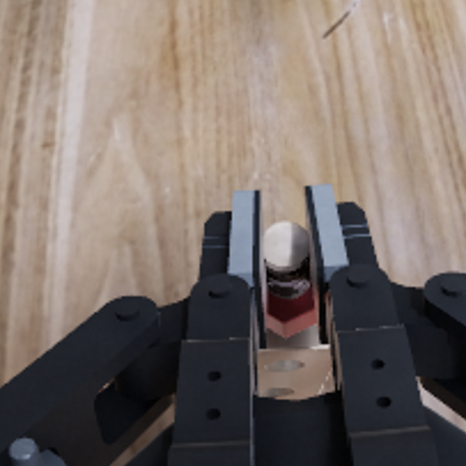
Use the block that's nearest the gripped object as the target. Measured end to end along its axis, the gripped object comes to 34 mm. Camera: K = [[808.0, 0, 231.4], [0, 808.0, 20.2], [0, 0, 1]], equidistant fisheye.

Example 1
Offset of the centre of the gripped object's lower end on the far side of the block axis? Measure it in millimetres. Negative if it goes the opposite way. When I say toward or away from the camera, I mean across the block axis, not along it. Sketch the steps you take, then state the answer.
Bottom at [288, 295], block at [286, 299]
Gap along the axis ≈ 4.0 mm
Pushed straight on, it lands at [287, 301]
Its miss has a component of 1.2 px closer to the camera
Scale that way ≈ 3.3 px/mm
Offset = 1.2 / 3.3 = 0.4 mm
So: -0.4
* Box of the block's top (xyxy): [230, 249, 344, 351]
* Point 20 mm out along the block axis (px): [293, 271]
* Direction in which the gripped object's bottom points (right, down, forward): [0.08, 0.67, 0.74]
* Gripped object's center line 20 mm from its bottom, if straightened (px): [296, 266]
